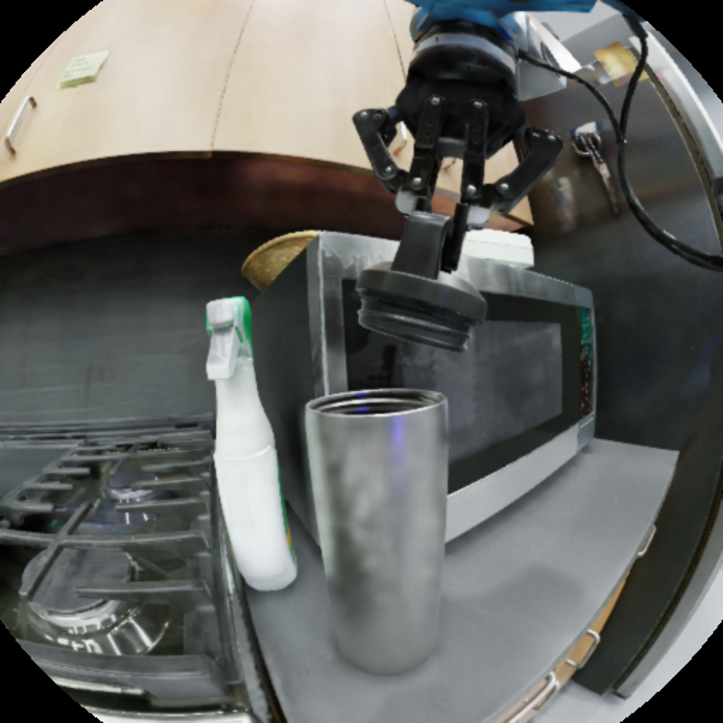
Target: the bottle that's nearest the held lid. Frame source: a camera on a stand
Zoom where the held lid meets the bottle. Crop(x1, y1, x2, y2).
crop(280, 180, 580, 480)
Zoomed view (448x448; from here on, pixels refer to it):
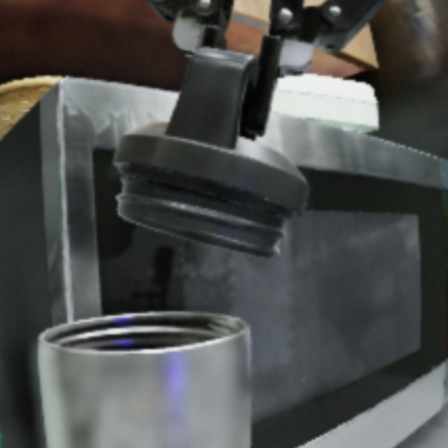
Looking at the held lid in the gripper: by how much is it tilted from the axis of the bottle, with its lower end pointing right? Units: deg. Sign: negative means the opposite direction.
-19
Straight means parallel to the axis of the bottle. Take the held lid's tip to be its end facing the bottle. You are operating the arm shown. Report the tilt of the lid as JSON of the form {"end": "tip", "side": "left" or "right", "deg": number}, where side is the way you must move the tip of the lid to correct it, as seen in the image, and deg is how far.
{"end": "tip", "side": "right", "deg": 19}
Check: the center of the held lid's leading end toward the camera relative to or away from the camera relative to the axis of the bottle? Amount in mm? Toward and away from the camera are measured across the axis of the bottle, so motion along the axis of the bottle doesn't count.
Hard to tell from this view: somewhere between 12 mm away and 29 mm away. A closer look or another angle would help.
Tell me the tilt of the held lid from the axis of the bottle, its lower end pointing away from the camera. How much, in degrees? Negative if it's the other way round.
+5
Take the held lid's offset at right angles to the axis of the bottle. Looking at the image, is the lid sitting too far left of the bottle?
No
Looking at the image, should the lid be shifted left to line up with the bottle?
Yes
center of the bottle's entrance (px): [143, 328]
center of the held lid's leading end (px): [195, 237]
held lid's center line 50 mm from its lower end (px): [227, 113]
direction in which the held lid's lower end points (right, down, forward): [-0.25, 0.96, 0.15]
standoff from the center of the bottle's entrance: 31 mm
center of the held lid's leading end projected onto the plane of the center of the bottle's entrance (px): [199, 318]
